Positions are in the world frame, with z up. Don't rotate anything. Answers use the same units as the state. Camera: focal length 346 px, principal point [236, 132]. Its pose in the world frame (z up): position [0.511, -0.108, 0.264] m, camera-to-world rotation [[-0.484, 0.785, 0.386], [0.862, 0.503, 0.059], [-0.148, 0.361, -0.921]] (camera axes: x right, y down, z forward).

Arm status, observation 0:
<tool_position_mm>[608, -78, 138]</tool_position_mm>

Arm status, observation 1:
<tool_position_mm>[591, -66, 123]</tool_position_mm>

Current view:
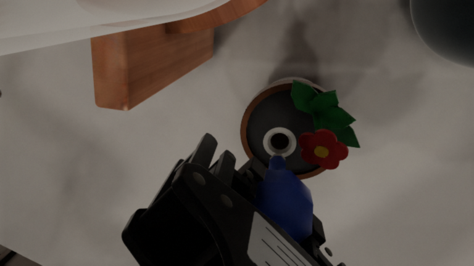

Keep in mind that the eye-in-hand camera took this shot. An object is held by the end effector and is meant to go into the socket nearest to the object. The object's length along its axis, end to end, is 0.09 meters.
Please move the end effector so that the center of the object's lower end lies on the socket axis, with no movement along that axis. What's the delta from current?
[-9, -4, 0]
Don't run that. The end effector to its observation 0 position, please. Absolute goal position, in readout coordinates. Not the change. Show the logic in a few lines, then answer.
Now at [591, -66, 123]
Move by [17, -12, 15]
x: 591 + 17 = 608
y: -66 - 12 = -78
z: 123 + 15 = 138
Final answer: [608, -78, 138]
